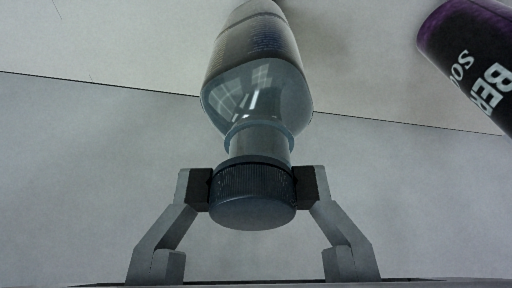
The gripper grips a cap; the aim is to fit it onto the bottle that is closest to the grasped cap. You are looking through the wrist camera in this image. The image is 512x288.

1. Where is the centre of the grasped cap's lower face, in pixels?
(252, 179)

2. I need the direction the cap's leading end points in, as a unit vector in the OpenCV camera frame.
[-0.01, -0.76, 0.65]

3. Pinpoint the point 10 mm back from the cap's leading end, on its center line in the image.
(252, 197)

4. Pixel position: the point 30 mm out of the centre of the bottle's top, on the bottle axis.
(260, 233)

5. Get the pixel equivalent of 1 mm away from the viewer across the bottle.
1.1

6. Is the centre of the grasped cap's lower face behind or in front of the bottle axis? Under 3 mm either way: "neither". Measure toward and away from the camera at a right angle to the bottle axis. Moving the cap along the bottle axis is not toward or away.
neither

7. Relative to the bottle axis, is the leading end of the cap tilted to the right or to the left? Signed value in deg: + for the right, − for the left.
0.0

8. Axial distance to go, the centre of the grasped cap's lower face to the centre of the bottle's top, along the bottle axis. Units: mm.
4.4 mm

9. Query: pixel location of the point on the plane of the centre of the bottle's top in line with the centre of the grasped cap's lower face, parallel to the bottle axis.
(252, 171)

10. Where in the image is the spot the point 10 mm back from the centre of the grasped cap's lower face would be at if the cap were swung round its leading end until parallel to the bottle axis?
(252, 198)

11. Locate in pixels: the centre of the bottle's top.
(259, 171)
